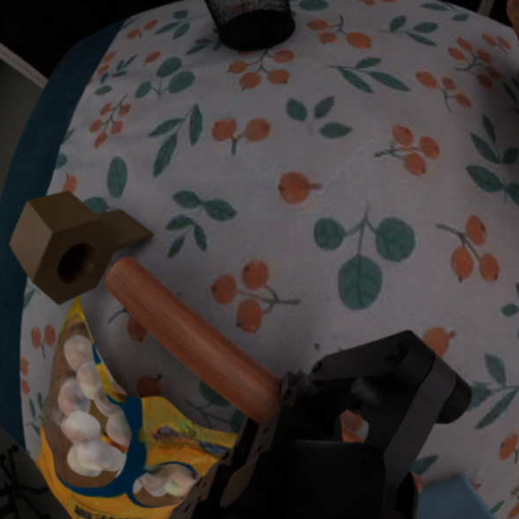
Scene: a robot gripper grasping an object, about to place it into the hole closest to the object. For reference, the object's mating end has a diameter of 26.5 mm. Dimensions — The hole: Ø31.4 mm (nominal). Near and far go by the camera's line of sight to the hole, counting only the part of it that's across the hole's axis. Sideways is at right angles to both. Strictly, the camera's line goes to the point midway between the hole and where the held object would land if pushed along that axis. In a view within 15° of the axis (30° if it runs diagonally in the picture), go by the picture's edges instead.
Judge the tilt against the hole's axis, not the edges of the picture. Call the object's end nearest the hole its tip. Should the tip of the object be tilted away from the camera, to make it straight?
Yes

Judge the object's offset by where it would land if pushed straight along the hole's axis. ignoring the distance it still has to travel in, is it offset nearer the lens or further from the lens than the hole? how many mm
further from the lens, 1.6 mm

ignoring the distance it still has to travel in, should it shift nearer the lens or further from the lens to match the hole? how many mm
nearer the lens, 1.6 mm

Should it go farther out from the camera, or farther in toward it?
Farther in toward the camera, 1.6 mm.

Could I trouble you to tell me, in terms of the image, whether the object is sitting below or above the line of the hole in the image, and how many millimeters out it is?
Above, 15.8 mm

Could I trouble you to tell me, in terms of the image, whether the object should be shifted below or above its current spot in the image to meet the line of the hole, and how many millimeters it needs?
Below, 15.8 mm

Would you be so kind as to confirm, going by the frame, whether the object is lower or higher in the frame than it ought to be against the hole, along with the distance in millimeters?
Higher, 15.8 mm
